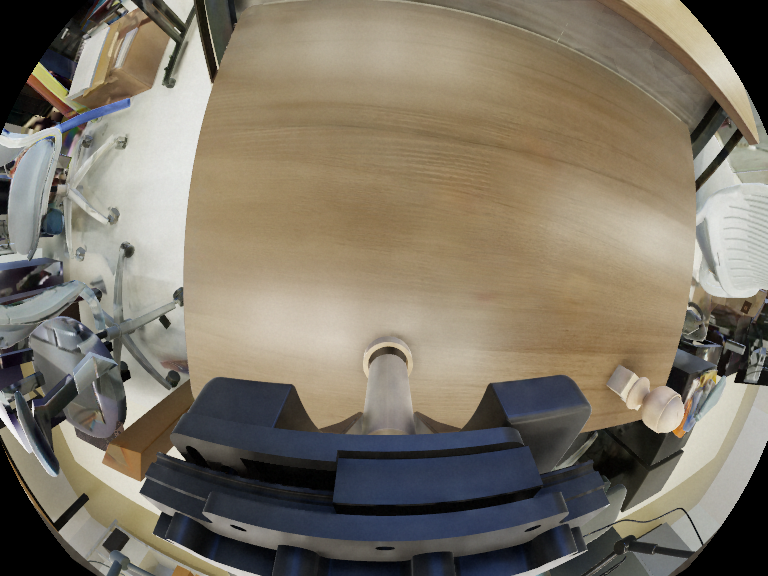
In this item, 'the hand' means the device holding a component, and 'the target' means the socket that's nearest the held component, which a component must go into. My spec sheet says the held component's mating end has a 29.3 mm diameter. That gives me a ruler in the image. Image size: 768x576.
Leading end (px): (388, 370)
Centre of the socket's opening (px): (387, 365)
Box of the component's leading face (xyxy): [369, 353, 407, 386]
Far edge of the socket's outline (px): (389, 382)
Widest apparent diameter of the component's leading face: 38 px
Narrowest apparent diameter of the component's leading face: 33 px
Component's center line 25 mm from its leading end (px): (388, 387)
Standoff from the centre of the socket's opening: 1.04 cm
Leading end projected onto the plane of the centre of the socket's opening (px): (387, 365)

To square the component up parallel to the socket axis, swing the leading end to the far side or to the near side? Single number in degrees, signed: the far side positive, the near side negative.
2.4

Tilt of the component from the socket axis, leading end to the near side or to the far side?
Near side

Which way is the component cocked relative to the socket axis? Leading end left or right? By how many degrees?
Right, 1.4°

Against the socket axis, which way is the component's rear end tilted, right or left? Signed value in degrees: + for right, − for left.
-1.4

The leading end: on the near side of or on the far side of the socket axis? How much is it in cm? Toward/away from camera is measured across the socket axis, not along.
Far side, 0.01 cm
